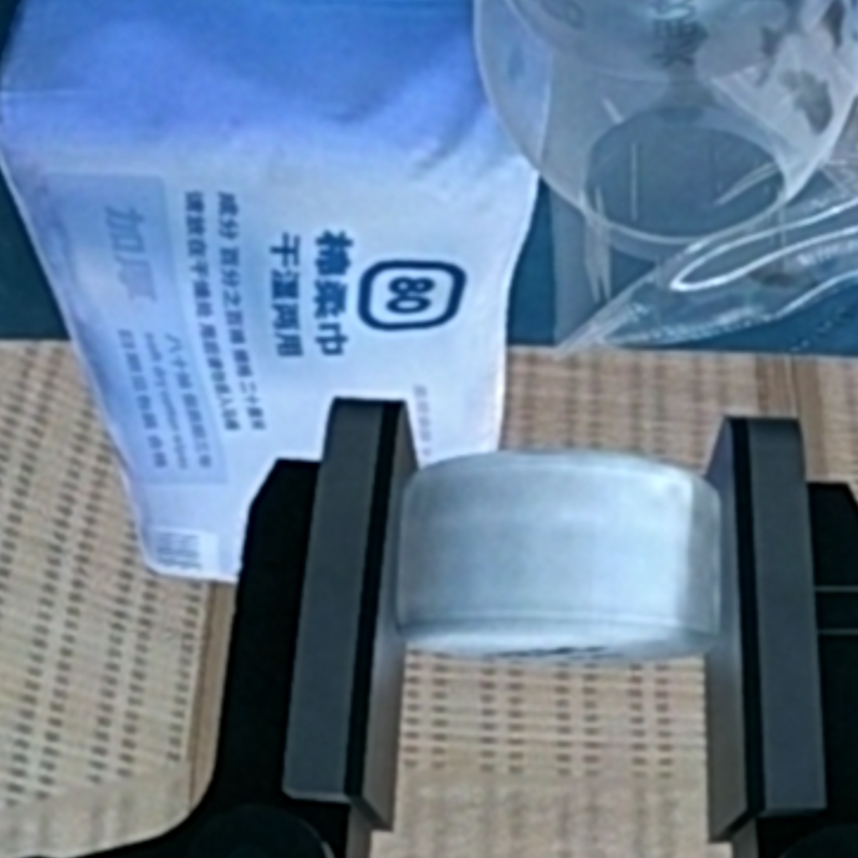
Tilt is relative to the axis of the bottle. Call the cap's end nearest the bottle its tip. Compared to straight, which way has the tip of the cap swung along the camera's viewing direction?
Toward the camera

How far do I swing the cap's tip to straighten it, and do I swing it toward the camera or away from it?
15°, away from the camera

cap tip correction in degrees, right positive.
-2

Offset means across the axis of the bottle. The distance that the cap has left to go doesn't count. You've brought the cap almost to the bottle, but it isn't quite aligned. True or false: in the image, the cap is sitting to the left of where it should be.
True

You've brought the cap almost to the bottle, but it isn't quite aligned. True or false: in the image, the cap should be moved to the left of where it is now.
False

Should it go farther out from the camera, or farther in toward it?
Farther out from the camera, 10.2 mm.
